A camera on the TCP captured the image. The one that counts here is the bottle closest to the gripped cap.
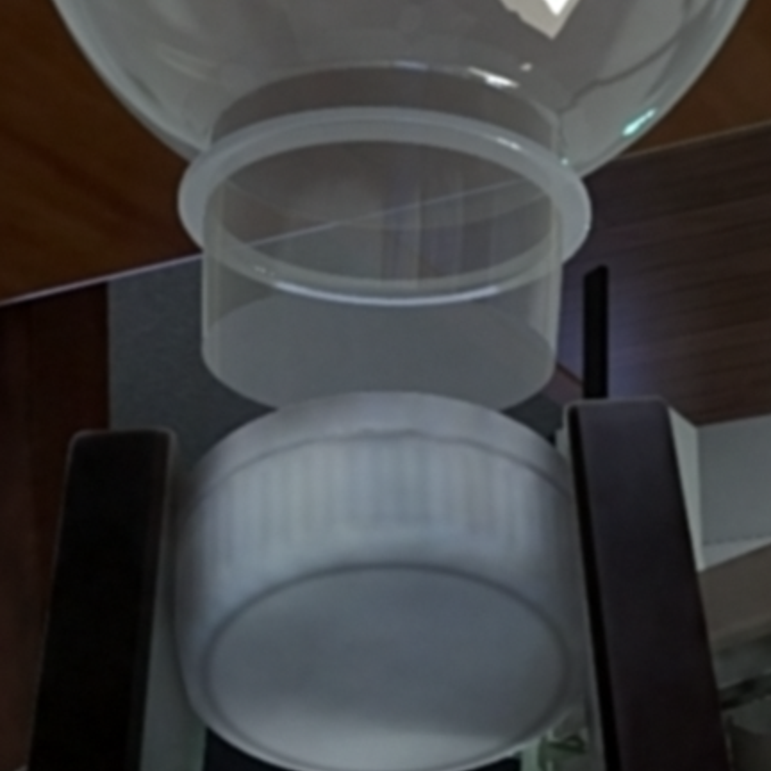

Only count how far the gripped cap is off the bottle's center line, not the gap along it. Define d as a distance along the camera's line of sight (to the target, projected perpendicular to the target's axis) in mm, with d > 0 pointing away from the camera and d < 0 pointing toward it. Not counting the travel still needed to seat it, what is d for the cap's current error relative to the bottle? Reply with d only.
4.8
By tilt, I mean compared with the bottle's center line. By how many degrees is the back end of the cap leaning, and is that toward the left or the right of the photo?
3°, toward the right.
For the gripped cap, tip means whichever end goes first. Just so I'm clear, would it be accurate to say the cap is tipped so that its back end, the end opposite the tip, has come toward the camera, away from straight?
Yes
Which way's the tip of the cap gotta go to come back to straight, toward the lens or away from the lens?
Toward
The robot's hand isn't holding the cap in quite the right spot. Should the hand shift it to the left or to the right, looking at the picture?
It should shift it to the left.
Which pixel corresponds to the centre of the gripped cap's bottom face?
(380, 527)
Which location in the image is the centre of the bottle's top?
(377, 360)
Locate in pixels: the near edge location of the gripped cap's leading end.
(381, 388)
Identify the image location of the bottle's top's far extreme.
(375, 425)
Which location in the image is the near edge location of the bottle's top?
(380, 285)
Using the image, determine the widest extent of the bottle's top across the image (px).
356
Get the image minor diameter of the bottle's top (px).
139
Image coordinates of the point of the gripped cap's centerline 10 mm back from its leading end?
(384, 652)
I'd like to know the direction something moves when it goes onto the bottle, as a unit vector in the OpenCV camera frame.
[0.05, -0.86, 0.51]
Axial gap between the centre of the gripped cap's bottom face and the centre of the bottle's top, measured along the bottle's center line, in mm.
10.3 mm
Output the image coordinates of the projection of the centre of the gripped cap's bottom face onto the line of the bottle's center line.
(372, 503)
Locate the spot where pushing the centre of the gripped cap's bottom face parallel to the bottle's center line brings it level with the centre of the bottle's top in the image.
(385, 387)
